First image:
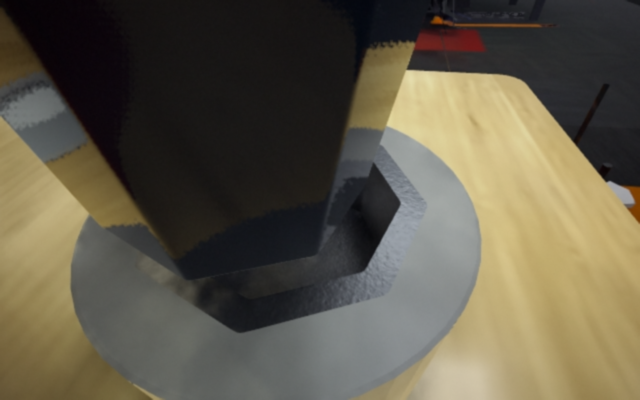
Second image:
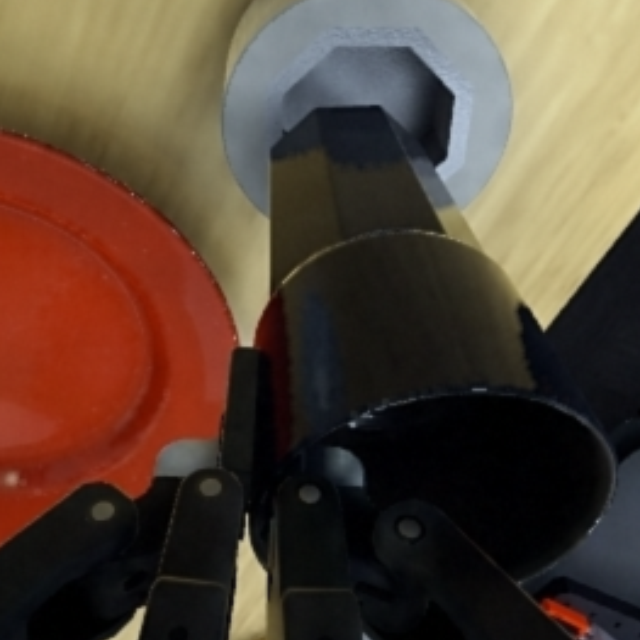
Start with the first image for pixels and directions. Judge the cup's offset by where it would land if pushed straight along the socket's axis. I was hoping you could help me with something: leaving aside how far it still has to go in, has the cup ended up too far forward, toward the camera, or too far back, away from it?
forward
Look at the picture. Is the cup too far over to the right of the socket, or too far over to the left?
left
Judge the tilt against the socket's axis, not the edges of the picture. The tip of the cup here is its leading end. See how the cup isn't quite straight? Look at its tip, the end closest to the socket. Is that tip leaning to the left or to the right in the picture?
Left
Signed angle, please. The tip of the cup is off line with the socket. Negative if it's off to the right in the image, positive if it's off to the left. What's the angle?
4°
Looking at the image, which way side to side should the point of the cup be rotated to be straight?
Right
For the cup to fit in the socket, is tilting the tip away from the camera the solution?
No
